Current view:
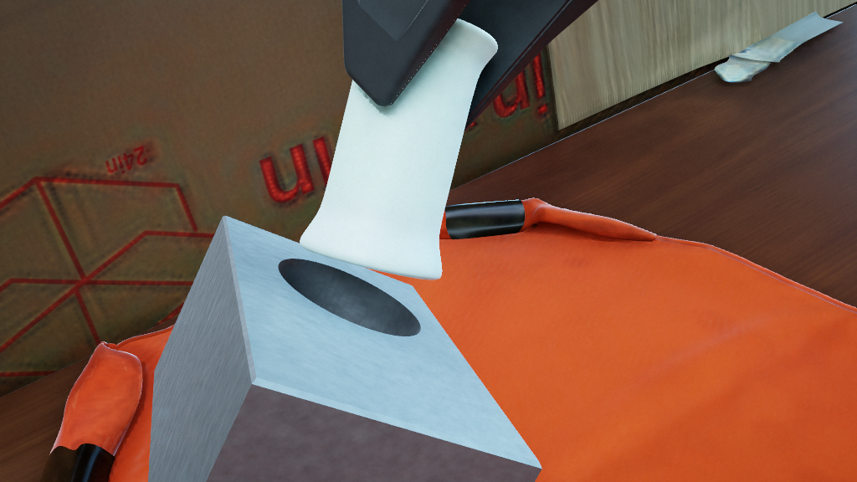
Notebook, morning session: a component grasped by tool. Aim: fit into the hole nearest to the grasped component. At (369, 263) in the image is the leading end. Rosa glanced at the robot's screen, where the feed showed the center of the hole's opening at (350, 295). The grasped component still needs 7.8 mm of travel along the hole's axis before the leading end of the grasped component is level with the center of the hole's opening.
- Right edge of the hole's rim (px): (420, 329)
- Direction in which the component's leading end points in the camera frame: [-0.24, 0.97, 0.03]
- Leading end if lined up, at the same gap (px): (367, 262)
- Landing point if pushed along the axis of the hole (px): (353, 296)
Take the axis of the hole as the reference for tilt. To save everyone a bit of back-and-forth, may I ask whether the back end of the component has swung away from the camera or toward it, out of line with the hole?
Away
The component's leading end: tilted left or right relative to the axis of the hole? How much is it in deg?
12° right
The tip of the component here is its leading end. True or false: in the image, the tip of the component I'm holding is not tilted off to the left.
True
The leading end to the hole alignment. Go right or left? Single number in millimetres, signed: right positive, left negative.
-0.6
